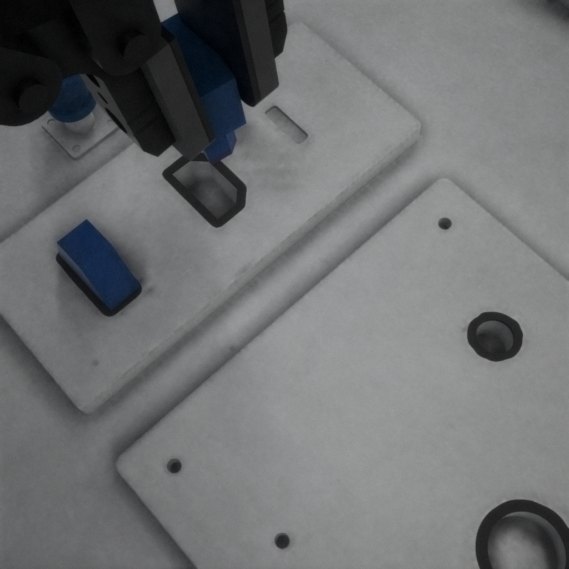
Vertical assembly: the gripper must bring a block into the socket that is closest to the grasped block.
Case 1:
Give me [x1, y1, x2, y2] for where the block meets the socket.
[130, 50, 320, 240]
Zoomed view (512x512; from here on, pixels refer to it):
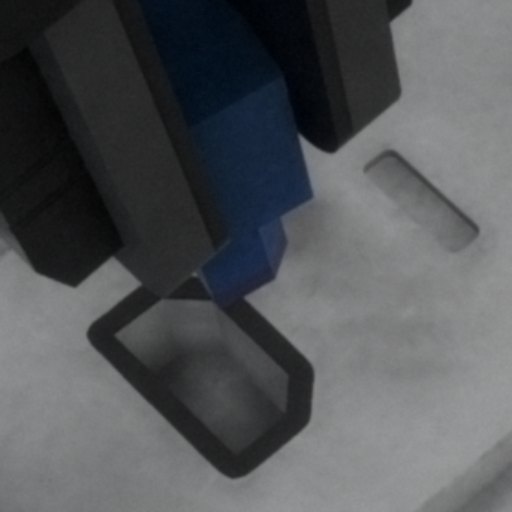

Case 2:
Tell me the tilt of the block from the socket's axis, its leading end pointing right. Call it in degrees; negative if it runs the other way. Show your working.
Leading end at x=212, y=214
10 mm back along its center line: x=189, y=150
If it were straight, that would be at x=196, y=146
The difference has a component of 7.6 px left
At about 12.08 px/mm, that's 7.6 / 12.08 = 0.6 mm
Its top leans asin(0.6 / 10) = 3° that way, so its leading end points right
Final answer: 3

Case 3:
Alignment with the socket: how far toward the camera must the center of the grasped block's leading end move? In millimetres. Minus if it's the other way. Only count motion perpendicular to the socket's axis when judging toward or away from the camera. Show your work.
Leading end at x=212, y=214, socket at x=211, y=363
Gap along the axis ≈ 27.5 mm
Pushed straight in, it lands at x=251, y=372
Its miss has a component of 18.2 px toward the camera
Scale that way ≈ 8.79 px/mm
Offset = 18.2 / 8.79 = 2.1 mm
Final answer: -2.1
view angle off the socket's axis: 31°
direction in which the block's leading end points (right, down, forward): [0.11, 0.35, 0.93]
